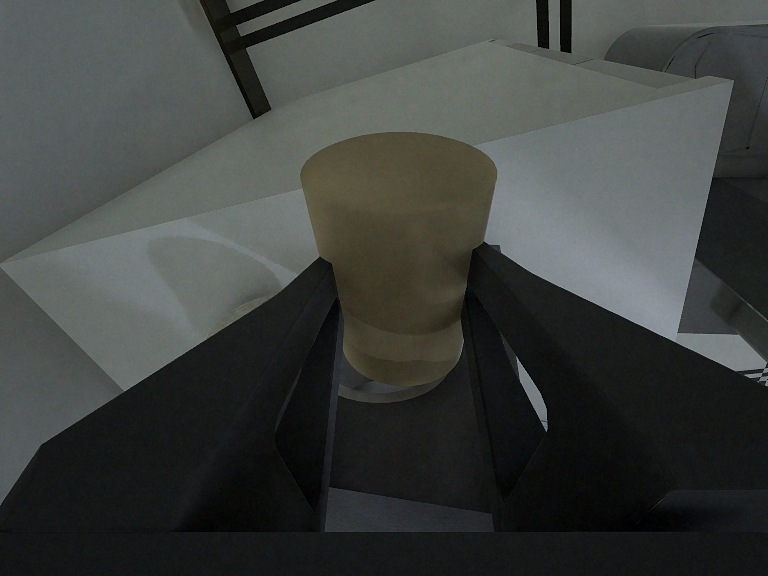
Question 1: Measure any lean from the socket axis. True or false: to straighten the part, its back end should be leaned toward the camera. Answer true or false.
false
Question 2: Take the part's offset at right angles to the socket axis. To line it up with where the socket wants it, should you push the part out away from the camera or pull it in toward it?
Push out
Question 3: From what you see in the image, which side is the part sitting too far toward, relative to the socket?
The right
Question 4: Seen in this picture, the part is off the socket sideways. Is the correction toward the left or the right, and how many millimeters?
Toward the left, 9 mm
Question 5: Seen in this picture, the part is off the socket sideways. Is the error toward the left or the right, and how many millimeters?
Toward the right, 9 mm
